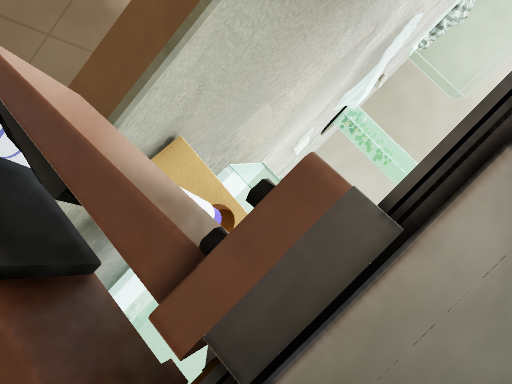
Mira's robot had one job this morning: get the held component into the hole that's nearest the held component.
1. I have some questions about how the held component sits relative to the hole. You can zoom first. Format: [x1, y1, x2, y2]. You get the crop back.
[170, 170, 270, 270]
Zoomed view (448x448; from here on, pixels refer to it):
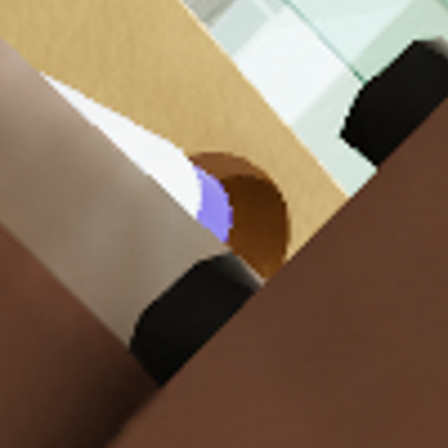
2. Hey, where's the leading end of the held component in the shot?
[181, 224]
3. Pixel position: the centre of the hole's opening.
[211, 231]
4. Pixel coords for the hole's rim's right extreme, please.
[291, 231]
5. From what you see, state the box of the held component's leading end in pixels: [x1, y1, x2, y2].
[130, 169, 232, 280]
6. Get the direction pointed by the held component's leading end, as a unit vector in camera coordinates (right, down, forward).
[0.36, 0.29, 0.88]
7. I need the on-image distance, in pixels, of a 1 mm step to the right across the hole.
9.7
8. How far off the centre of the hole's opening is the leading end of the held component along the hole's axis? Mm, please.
Can't tell exactly when looking along the axis: roughly 5 to 23 mm. A side view would help.
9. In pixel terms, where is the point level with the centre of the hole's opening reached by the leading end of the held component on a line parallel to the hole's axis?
[191, 227]
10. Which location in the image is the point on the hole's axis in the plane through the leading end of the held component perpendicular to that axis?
[202, 228]
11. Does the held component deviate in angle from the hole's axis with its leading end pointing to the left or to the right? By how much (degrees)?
Can't tell exactly from this view: probably between 22° left and 60° right. I'd look again from closer, or from another side.
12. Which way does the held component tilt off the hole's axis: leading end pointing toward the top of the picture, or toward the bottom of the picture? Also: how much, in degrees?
Can't tell exactly from this view: somewhere between 53° up and 29° down. A closer look or another angle would help.
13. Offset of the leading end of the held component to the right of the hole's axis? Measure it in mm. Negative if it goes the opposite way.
-2.1
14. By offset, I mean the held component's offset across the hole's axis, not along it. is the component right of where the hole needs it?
no
